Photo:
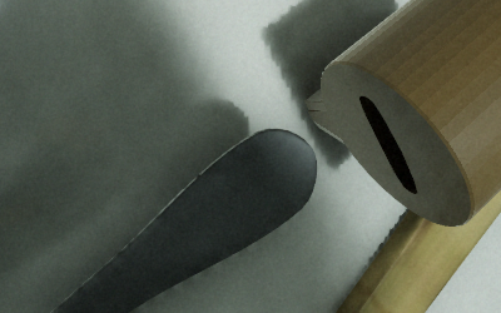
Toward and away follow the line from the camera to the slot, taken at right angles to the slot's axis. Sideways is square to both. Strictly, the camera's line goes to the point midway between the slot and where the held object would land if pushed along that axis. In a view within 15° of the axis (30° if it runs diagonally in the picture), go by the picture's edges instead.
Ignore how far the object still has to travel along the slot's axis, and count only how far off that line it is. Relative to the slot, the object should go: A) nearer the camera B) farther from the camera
A
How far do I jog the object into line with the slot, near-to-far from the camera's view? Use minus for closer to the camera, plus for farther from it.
-1.1 mm
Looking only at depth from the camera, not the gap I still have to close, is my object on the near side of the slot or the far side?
It's on the far side.
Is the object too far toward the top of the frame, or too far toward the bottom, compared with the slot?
Too far toward the top
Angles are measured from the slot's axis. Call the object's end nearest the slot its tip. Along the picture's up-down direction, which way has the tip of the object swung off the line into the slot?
Downward
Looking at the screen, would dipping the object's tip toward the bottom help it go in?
No
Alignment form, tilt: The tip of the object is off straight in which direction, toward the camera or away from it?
The tip is off straight by 6° toward the camera.
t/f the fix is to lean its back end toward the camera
true
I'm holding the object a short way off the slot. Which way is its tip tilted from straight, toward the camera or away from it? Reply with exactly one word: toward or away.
toward
